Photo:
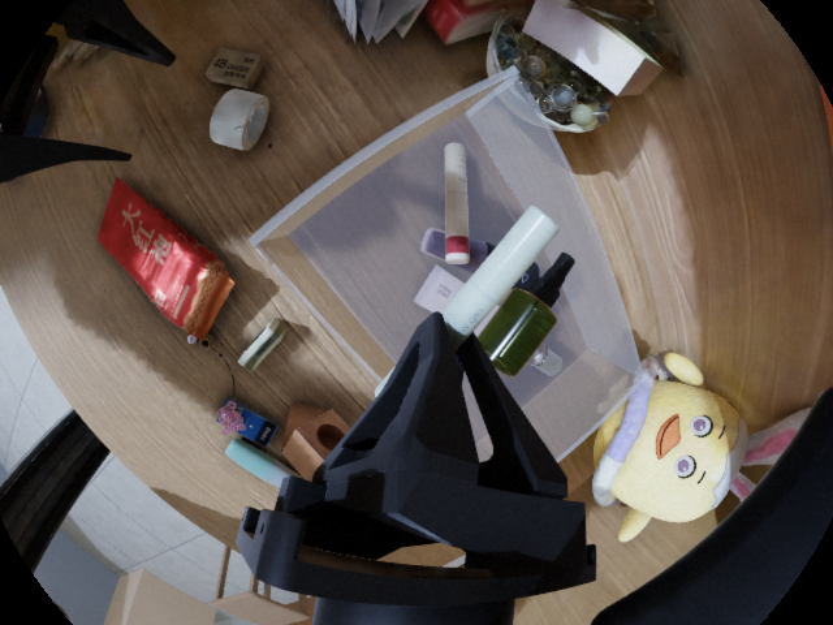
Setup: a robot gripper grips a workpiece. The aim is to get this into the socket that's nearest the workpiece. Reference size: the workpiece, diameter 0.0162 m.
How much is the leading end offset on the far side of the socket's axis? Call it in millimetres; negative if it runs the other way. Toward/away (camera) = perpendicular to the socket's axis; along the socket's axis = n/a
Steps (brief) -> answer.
Leading end at (388, 398), socket at (332, 437)
Gap along the axis ≈ 60.5 mm
Pushed straight in, it lands at (337, 459)
Its miss has a component of 14.3 px closer to the camera
Scale that way ≈ 1.14 px/mm
Offset = 14.3 / 1.14 = 12.5 mm
Final answer: -12.5
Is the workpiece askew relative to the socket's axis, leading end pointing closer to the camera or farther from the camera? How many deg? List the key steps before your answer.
If it were straight, the workpiece would be seen about 56° from end-on
It's seen about 50° from end-on
Its tail end leans 56 - 50 = 6° closer to the camera, so its leading end points farther from the camera
Final answer: Farther, 6°
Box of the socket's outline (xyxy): [316, 424, 346, 451]
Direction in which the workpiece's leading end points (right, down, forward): [-0.56, 0.71, 0.42]
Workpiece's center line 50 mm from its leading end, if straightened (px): (448, 324)
